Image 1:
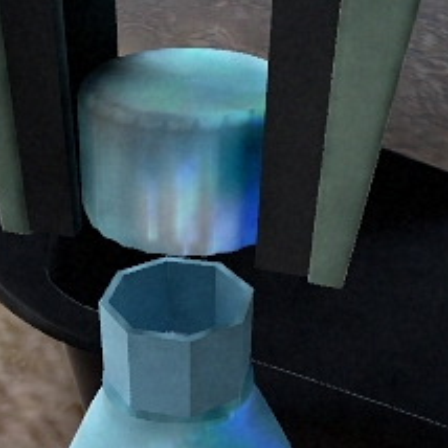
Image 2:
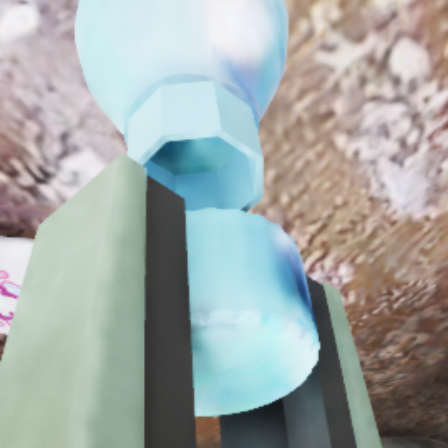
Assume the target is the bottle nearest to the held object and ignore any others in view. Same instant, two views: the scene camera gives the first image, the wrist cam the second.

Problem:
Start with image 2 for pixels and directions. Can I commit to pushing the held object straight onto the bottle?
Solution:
No. Shift the held object 2.8 mm toward the camera. Then guide it straight on.
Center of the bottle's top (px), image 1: (177, 295)
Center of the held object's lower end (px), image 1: (185, 203)
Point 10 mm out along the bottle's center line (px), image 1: (176, 244)
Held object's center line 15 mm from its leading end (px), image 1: (187, 111)
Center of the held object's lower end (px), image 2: (206, 272)
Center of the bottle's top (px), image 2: (197, 185)
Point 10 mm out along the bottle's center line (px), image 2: (201, 224)
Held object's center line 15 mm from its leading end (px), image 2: (214, 349)
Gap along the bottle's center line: 18.7 mm
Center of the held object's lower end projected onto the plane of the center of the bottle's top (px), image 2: (198, 196)
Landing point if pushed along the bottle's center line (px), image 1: (185, 303)
